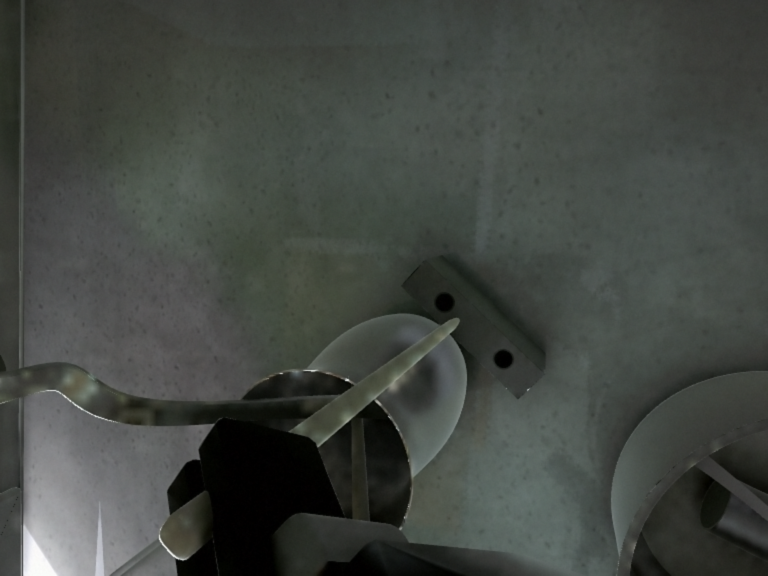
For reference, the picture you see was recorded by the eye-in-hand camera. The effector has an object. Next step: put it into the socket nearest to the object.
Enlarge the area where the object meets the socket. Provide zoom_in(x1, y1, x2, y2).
zoom_in(430, 270, 530, 370)
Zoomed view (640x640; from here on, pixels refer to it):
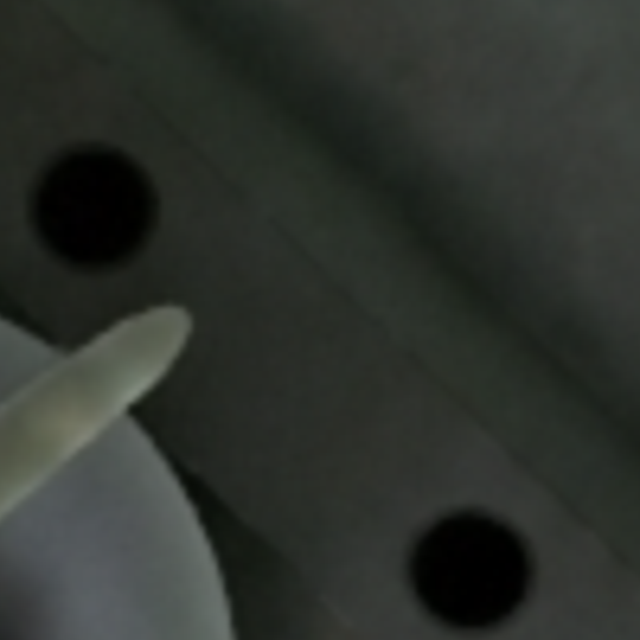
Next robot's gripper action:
Move the object 8.8 mm left and 7.8 mm toward the top of the picture. Then push it straight in.
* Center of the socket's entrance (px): [92, 208]
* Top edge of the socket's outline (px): [92, 151]
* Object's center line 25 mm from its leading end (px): [117, 367]
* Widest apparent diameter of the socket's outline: 115 px
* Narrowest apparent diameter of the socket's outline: 110 px
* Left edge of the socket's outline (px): [35, 206]
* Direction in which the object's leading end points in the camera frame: [0.30, -0.09, 0.95]
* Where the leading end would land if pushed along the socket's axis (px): [193, 303]
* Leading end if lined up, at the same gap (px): [72, 222]
